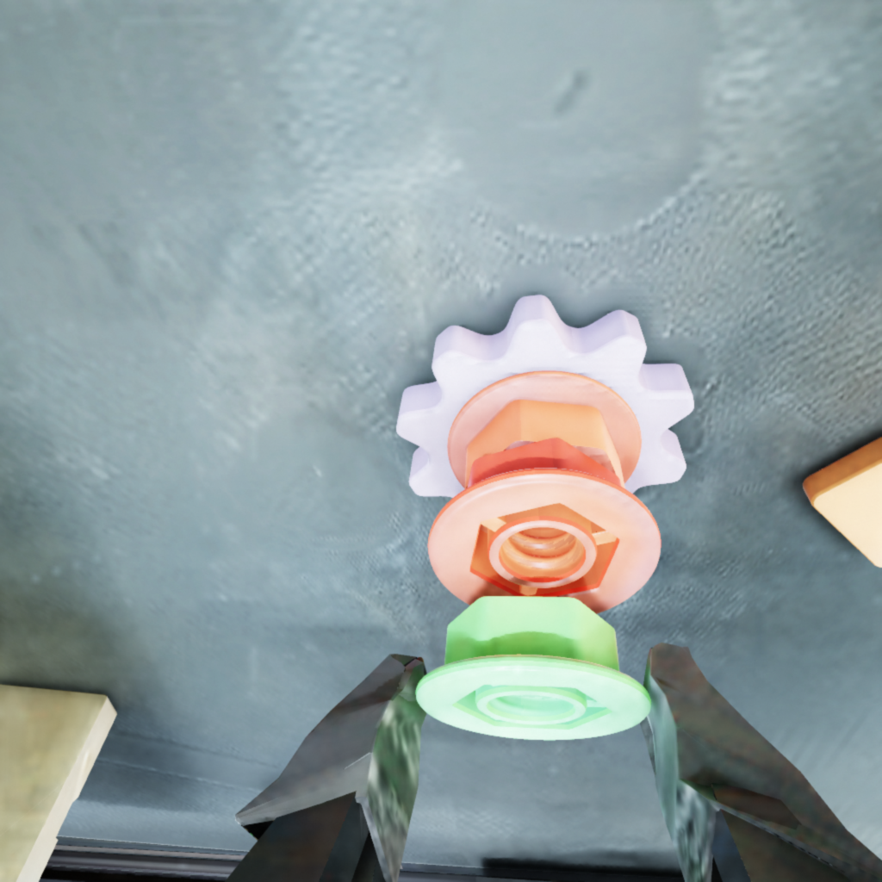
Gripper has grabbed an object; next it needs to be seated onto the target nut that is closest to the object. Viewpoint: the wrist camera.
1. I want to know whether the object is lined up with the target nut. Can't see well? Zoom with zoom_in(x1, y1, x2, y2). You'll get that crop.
zoom_in(340, 310, 790, 760)
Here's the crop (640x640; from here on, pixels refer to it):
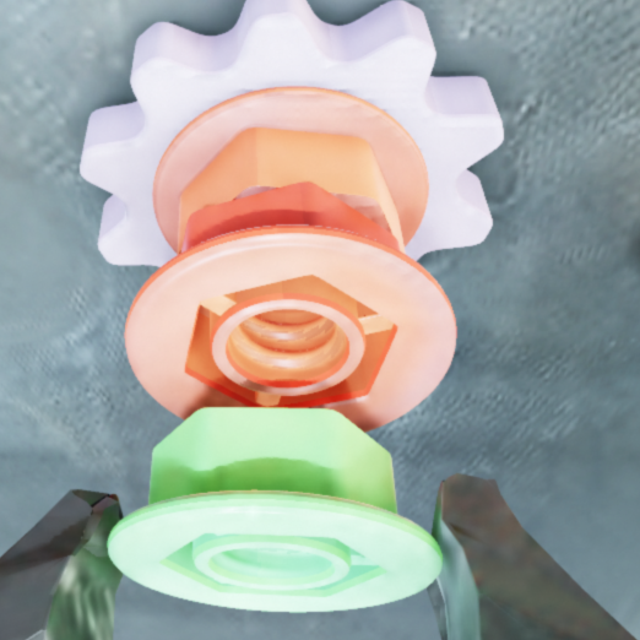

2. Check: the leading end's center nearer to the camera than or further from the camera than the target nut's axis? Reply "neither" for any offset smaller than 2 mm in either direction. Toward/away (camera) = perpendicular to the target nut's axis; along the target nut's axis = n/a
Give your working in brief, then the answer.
Leading end at x=269, y=452, target nut at x=287, y=354
Gap along the axis ≈ 3.3 mm
Pushed straight on, it lands at x=268, y=428
Its miss has a component of 72.7 px further from the camera
Scale that way ≈ 5.5 px/mm
Offset = 72.7 / 5.5 = 13.2 mm
=> further

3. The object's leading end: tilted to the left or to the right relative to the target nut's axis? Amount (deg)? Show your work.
Leading end at x=269, y=452
10 mm back along its center line: x=270, y=543
If it were straight, that would be at x=272, y=536
The difference has a component of 2.5 px to the left
At about 9.56 px/mm, that's 2.5 / 9.56 = 0.3 mm
Its back end leans asin(0.3 / 10) = 2° that way, so its leading end points to the right
=> 2° right

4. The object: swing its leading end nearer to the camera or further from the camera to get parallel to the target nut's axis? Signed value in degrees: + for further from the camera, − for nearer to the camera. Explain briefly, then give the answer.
Leading end at x=269, y=452
10 mm back along its center line: x=270, y=543
If it were straight, that would be at x=272, y=536
The difference has a component of 8.6 px further from the camera
At about 4.8 px/mm, that's 8.6 / 4.8 = 1.8 mm
Its back end leans asin(1.8 / 10) = 10° that way, so its leading end points nearer to the camera
=> 10
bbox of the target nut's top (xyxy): [126, 237, 458, 448]
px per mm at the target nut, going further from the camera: 6.0
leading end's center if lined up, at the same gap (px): x=289, y=380
